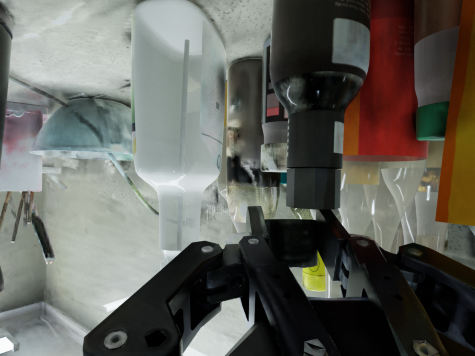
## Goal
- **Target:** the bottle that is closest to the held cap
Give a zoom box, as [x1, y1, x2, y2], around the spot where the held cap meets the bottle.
[200, 100, 400, 300]
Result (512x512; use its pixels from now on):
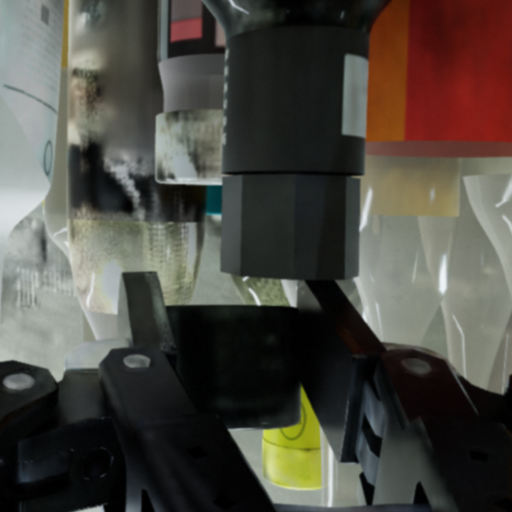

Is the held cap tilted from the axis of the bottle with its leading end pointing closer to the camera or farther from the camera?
Farther

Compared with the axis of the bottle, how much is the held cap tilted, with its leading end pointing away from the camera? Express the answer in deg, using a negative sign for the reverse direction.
8.6

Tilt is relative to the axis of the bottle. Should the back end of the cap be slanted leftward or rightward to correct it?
It should be slanted leftward.

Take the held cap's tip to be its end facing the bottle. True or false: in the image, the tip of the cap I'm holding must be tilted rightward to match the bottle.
True

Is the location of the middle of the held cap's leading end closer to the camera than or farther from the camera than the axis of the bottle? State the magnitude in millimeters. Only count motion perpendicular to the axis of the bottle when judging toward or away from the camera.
Hard to tell from this view: somewhere between 1.0 mm closer and 9.0 mm farther. A closer look or another angle would help.
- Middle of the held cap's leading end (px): [220, 307]
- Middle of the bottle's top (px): [288, 274]
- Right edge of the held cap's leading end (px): [300, 306]
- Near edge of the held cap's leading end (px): [216, 304]
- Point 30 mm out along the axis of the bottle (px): [285, 415]
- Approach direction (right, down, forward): [0.02, -1.00, 0.01]
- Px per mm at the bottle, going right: 4.8
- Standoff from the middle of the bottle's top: 7.8 mm
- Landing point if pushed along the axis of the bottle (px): [221, 271]
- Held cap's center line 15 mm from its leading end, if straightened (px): [219, 375]
